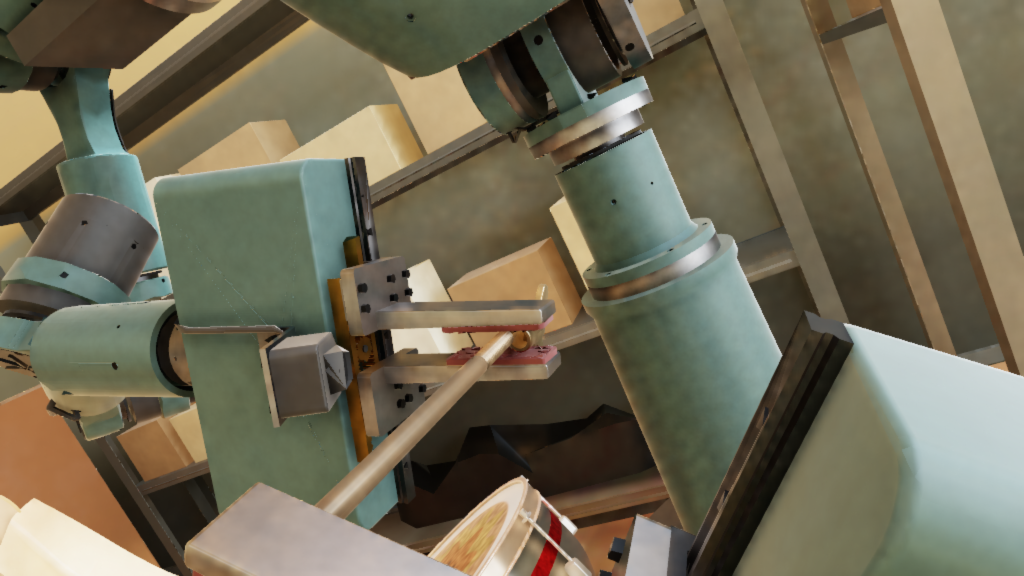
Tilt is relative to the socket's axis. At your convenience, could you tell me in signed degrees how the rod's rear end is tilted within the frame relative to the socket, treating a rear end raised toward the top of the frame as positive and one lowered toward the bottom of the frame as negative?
-5°
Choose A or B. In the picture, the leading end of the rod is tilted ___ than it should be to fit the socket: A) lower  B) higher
B
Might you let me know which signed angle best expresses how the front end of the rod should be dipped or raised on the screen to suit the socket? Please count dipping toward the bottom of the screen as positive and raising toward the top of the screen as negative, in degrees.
+5°
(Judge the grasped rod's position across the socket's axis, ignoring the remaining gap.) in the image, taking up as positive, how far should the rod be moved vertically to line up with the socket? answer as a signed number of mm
-1.0 mm
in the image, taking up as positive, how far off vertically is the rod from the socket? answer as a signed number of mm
+1.0 mm
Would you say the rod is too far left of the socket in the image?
Yes
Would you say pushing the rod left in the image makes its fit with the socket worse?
Yes
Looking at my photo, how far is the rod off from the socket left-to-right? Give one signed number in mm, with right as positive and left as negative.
-4.6 mm
